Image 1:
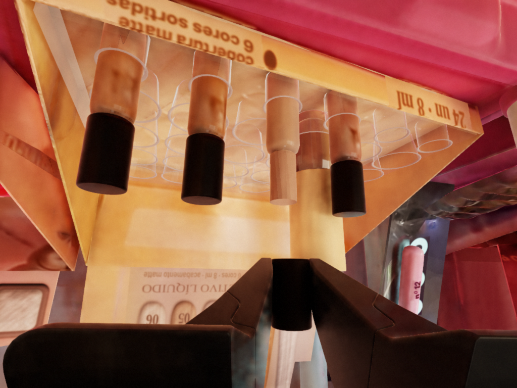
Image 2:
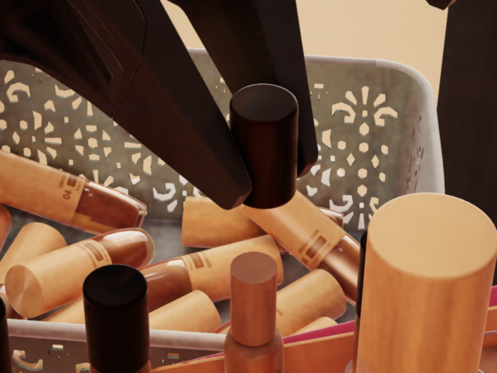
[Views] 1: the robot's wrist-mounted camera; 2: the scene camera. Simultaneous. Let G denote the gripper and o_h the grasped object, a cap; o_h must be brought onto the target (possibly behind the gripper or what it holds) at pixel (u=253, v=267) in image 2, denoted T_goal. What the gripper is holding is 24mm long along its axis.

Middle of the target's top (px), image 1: [283, 202]
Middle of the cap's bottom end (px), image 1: [290, 259]
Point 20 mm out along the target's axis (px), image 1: [283, 252]
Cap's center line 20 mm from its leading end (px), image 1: [291, 315]
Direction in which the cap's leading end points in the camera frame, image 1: [0.01, -0.96, 0.27]
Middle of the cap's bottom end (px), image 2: [263, 188]
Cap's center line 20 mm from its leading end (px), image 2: [265, 117]
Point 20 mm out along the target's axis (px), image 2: [254, 201]
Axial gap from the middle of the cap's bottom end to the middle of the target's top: 22 mm
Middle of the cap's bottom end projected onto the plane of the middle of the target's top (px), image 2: [262, 263]
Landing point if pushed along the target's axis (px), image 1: [289, 202]

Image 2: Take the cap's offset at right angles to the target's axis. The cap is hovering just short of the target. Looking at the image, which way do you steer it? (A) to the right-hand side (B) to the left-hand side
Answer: B

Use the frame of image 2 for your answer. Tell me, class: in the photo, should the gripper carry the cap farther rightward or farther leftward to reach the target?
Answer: It should carry it farther leftward.

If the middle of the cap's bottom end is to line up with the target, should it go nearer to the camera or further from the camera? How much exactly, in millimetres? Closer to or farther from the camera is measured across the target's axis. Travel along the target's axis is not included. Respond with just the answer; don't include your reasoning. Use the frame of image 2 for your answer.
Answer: Nearer, 2 mm

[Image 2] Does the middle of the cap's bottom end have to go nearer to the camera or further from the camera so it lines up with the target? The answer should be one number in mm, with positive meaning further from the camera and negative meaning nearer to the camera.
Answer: -2
